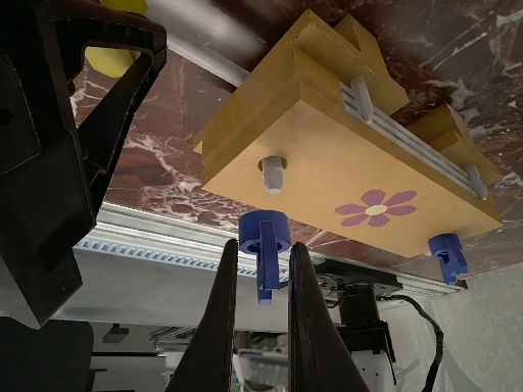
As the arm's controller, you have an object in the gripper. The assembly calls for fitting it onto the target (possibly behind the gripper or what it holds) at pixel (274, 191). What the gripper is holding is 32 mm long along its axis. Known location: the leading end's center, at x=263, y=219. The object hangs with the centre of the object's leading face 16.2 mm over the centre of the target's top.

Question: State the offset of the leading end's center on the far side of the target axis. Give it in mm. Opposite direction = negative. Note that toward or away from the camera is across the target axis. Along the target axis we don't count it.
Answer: -4.3

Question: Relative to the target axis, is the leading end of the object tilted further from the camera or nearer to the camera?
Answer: nearer

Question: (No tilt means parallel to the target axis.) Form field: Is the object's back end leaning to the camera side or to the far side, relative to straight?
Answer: The back end leans 3° to the far side.

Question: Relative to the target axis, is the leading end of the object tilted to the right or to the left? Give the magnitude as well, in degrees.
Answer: 0°
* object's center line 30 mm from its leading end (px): x=267, y=292
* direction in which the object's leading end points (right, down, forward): [-0.05, -0.89, 0.46]
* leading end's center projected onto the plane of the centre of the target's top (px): x=261, y=187
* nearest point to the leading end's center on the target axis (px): x=277, y=223
